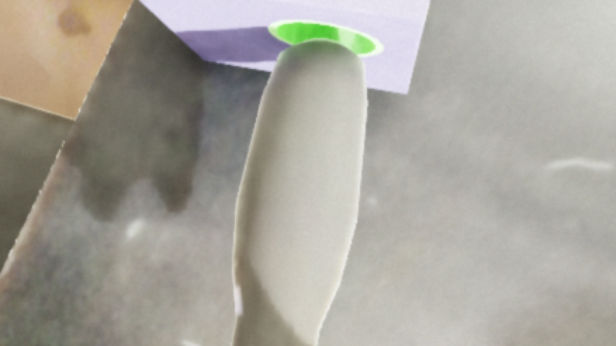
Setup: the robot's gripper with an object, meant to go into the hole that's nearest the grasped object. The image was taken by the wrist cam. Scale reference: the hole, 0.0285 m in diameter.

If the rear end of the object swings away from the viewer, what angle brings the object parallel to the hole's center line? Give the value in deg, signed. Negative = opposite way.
13

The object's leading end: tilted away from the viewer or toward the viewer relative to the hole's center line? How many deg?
away, 13 deg

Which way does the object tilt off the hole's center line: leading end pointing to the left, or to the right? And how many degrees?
left, 1 deg

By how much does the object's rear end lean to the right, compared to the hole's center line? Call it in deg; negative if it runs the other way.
1

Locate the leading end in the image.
[325, 49]

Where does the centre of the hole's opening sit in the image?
[325, 39]

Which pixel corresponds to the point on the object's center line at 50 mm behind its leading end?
[290, 218]

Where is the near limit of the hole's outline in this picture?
[328, 25]

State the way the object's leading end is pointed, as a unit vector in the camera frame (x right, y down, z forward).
[0.21, -0.97, 0.10]

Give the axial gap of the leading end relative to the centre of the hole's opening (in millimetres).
2 mm

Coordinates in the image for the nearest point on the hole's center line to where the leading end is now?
[323, 47]

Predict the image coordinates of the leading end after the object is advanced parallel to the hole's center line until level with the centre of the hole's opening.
[326, 41]

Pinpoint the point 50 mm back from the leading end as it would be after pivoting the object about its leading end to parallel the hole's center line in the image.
[286, 220]
